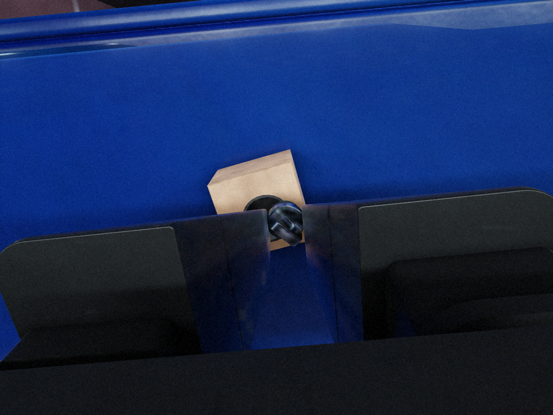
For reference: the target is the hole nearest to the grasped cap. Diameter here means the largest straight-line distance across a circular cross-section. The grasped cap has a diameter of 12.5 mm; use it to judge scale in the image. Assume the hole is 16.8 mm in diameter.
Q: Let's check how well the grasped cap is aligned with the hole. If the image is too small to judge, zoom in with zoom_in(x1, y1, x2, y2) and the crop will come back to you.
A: zoom_in(220, 110, 380, 270)
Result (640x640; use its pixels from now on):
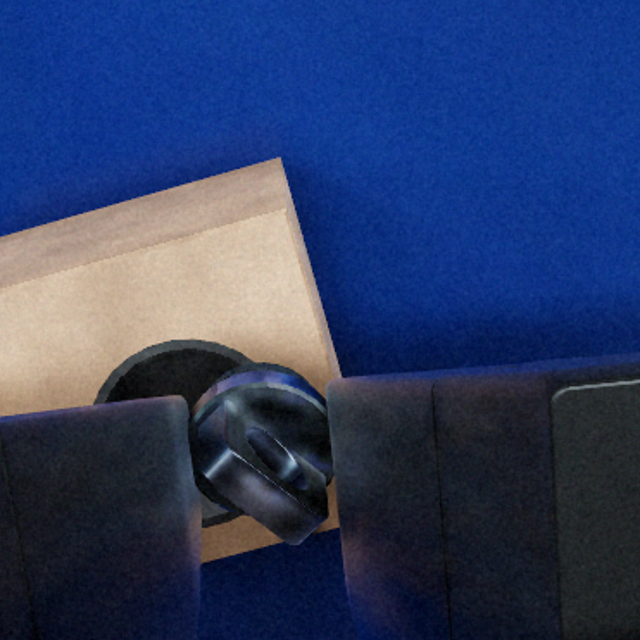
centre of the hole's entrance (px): [189, 435]
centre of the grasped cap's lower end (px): [261, 414]
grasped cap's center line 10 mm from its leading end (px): [263, 476]
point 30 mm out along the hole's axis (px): [176, 573]
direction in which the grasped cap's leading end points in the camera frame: [0.00, -0.47, 0.88]
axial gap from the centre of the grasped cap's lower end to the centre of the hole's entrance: 13 mm
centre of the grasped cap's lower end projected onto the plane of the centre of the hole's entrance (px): [259, 368]
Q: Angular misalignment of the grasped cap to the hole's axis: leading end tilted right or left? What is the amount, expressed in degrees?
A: left, 1°
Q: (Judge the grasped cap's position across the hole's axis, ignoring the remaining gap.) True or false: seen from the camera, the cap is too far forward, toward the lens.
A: True
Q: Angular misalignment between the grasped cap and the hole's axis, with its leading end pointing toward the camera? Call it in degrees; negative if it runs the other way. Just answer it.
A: +10
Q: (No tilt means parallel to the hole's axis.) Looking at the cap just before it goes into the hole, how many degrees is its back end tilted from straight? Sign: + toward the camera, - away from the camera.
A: -10°
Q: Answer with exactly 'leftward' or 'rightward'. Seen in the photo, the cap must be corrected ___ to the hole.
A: leftward
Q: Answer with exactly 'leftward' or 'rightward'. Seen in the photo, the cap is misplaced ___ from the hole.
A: rightward
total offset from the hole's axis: 9 mm
